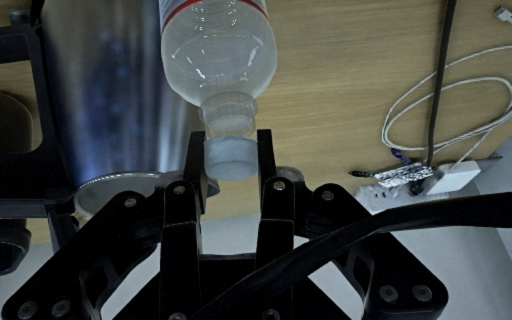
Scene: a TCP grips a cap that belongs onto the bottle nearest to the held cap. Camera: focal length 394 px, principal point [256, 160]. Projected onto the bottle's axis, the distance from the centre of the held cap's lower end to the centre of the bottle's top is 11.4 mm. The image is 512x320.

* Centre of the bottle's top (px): [231, 130]
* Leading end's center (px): [231, 147]
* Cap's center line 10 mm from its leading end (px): [231, 167]
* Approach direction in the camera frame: [-0.16, -0.87, 0.47]
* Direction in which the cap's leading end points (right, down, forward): [-0.05, -0.92, 0.38]
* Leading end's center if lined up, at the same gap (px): [234, 149]
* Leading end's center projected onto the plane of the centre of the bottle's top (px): [228, 128]
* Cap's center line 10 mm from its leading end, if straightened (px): [233, 166]

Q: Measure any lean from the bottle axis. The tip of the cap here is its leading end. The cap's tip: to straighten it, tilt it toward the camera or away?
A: Away, by 6°.

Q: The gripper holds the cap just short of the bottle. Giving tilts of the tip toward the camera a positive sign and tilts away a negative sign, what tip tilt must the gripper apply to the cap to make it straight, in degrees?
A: -6°

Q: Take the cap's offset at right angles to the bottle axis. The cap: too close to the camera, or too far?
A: Too close

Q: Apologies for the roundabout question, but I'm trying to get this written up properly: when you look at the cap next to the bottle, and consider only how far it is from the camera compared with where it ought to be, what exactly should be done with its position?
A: Move it farther from the camera

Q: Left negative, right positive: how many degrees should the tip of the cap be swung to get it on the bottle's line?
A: -6°

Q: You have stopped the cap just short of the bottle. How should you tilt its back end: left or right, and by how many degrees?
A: Right, 6°
